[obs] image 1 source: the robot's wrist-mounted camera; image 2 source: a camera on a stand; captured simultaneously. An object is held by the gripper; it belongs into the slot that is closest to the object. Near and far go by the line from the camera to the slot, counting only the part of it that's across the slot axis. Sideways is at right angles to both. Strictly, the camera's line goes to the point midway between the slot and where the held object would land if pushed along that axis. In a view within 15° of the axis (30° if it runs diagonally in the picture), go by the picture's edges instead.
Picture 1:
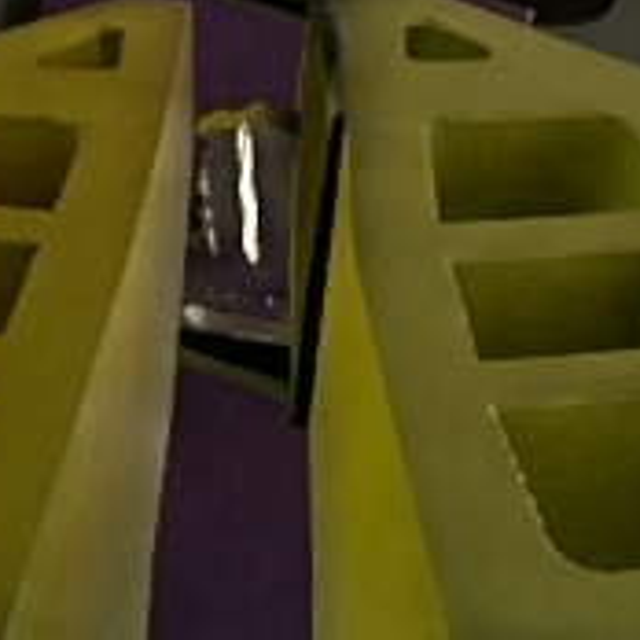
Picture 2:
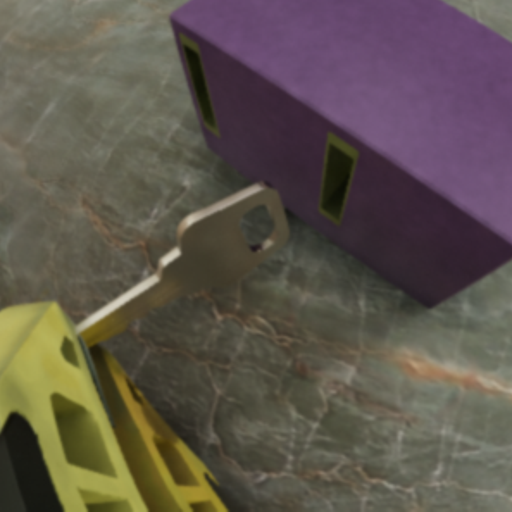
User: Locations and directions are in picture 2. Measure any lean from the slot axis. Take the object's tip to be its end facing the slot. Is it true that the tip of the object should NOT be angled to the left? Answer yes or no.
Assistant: no
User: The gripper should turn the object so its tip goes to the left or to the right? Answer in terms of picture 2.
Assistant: So the tip goes to the left.
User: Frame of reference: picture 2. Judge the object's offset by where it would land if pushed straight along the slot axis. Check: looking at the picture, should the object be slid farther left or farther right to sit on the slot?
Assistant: Farther right
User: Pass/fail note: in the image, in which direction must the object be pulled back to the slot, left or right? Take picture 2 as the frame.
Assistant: Right
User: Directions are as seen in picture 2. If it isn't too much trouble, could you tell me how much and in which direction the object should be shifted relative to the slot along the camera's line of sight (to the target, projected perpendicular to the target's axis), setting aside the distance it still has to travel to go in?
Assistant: 4.9 mm away from the camera
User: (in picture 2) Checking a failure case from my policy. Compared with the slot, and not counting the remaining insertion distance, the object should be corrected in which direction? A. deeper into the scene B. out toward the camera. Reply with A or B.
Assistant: A
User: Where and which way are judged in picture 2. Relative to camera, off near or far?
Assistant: Near
